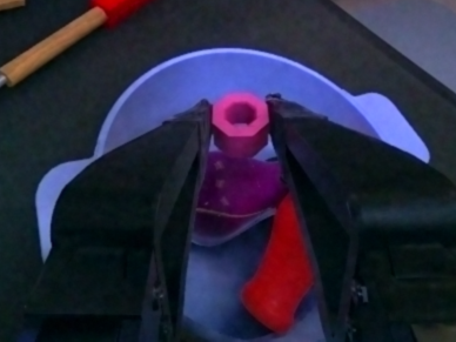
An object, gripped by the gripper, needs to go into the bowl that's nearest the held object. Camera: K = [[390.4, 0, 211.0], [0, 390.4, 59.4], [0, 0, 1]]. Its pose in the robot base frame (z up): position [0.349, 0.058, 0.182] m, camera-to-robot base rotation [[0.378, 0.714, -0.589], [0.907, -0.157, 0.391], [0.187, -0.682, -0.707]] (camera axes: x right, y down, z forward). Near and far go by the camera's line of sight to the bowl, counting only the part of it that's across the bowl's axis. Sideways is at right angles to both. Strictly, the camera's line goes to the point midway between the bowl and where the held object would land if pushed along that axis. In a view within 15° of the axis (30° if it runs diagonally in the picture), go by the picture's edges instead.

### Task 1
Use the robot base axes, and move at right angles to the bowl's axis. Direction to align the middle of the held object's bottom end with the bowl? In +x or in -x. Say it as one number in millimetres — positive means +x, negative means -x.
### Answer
8.7

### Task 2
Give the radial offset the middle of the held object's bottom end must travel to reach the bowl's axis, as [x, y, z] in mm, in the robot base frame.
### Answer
[8.7, 5.1, 0.0]

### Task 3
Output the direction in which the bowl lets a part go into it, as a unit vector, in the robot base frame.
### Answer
[0.00, 0.00, -1.00]

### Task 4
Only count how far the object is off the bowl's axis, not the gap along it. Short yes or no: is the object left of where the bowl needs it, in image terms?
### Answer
Yes

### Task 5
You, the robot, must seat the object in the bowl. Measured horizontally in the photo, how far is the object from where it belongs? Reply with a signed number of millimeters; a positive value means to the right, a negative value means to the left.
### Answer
-9.9 mm

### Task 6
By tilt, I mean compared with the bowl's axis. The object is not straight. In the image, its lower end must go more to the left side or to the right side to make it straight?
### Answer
left

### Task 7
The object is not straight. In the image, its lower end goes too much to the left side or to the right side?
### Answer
right

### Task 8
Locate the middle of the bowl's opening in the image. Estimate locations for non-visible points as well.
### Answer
[258, 159]

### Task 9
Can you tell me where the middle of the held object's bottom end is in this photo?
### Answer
[240, 135]

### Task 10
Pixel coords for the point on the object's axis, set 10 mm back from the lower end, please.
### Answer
[240, 118]

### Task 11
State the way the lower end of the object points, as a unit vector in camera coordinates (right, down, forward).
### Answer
[0.06, 0.75, 0.66]

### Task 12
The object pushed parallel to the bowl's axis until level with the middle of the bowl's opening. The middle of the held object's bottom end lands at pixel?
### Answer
[237, 143]

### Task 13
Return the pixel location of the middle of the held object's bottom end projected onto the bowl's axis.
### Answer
[262, 152]
